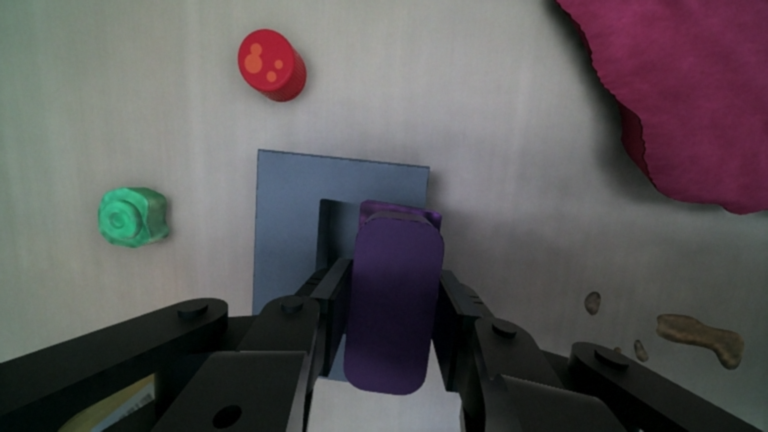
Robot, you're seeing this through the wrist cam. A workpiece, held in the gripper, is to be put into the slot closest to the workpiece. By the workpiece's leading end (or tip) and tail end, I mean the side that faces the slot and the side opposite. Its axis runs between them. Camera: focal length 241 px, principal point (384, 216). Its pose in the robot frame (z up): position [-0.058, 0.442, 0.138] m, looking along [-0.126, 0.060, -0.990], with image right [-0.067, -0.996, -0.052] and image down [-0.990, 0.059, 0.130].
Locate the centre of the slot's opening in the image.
(348, 271)
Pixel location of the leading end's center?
(392, 272)
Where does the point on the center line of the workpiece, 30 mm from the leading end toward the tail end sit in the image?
(391, 304)
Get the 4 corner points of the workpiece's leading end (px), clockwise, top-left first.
(365, 199), (435, 207), (417, 341), (351, 333)
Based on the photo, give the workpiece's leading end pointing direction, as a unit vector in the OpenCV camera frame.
[0.04, -0.12, 0.99]
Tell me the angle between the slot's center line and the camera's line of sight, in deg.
23.1°
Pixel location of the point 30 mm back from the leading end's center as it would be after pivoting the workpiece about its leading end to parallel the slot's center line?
(390, 304)
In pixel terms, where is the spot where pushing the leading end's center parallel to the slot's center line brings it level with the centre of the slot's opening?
(392, 271)
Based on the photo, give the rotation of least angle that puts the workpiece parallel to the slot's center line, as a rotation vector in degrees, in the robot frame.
[-1, 0, 0]
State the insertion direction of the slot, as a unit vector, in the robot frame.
[0.00, 0.00, -1.00]
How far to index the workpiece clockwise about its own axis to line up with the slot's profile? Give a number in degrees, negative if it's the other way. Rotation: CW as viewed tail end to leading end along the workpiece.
-0.2
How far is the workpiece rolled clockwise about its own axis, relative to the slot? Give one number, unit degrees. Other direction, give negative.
0.2
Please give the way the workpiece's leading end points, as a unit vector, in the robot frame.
[-0.01, 0.01, -1.00]
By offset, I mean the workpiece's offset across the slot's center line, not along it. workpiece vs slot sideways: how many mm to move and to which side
19.8 mm, left
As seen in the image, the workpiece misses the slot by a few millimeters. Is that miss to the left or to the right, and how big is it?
To the right, 19.8 mm
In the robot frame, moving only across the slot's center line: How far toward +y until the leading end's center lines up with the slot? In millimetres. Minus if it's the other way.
20.6
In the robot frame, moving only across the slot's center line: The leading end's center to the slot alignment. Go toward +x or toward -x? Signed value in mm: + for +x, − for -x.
1.3
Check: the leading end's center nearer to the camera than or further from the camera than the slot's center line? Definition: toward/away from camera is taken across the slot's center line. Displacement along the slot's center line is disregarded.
nearer
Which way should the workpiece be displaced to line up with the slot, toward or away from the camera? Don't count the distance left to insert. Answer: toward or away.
away
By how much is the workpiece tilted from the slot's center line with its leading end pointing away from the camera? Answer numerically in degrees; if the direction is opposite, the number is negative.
0.7
